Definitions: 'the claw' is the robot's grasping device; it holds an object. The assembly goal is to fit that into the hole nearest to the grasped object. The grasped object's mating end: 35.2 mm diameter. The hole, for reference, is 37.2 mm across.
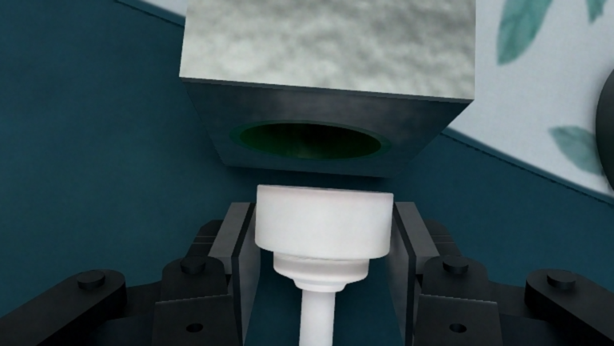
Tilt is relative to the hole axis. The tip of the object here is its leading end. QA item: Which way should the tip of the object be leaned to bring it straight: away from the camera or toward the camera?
The tip should be leaned 11° away from the camera.
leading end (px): [325, 188]
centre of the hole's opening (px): [310, 143]
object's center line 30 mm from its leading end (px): [318, 304]
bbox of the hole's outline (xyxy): [240, 123, 380, 159]
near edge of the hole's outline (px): [310, 123]
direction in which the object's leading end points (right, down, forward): [0.06, -1.00, 0.01]
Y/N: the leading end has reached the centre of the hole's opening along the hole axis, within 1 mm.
no
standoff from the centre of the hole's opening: 11.9 mm
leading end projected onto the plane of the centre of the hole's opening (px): [327, 144]
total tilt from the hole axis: 11°
